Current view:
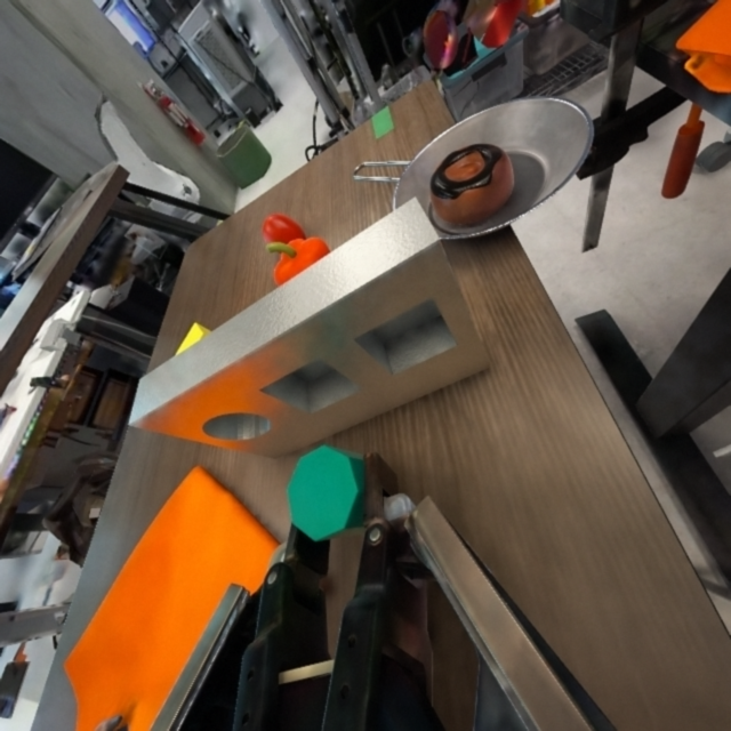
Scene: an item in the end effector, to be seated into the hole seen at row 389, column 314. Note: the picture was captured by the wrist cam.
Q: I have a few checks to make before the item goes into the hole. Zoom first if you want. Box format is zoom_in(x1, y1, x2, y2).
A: zoom_in(200, 260, 460, 520)
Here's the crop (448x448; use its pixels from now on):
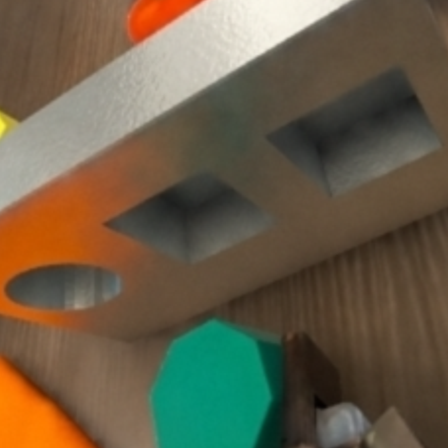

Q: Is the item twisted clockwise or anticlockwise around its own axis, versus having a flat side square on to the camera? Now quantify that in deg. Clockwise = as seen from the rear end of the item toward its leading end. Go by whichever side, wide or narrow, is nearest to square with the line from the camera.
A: 31 degrees anticlockwise

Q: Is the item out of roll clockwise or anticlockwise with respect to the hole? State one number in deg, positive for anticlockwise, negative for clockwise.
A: 2

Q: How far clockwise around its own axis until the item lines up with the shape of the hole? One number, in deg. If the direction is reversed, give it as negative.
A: 2

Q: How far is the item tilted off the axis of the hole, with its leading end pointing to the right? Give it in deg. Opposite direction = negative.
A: -6

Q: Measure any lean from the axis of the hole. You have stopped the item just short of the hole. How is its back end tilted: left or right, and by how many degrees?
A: Right, 6°

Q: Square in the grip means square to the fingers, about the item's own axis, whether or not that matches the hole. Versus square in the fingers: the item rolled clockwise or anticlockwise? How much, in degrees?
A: 2 degrees anticlockwise

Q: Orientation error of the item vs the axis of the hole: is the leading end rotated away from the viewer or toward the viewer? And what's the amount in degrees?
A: 1 degree away

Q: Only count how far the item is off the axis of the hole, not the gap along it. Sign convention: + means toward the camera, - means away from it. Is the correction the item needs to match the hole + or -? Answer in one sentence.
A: The correction is +.

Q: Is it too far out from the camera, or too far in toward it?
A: Too far out from the camera, 19.7 mm.
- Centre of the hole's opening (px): (196, 223)
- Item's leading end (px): (234, 338)
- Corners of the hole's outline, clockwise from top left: (100, 224), (204, 168), (281, 222), (190, 265)
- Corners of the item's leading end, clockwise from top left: (167, 343), (217, 315), (290, 334), (247, 357)
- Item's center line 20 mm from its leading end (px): (251, 405)
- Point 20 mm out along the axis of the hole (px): (204, 283)
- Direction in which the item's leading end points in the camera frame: [-0.29, -0.78, 0.55]
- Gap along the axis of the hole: 30.8 mm
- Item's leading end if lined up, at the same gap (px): (208, 320)
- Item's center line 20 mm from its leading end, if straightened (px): (244, 407)
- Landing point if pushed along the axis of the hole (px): (221, 249)
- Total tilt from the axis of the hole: 6 degrees
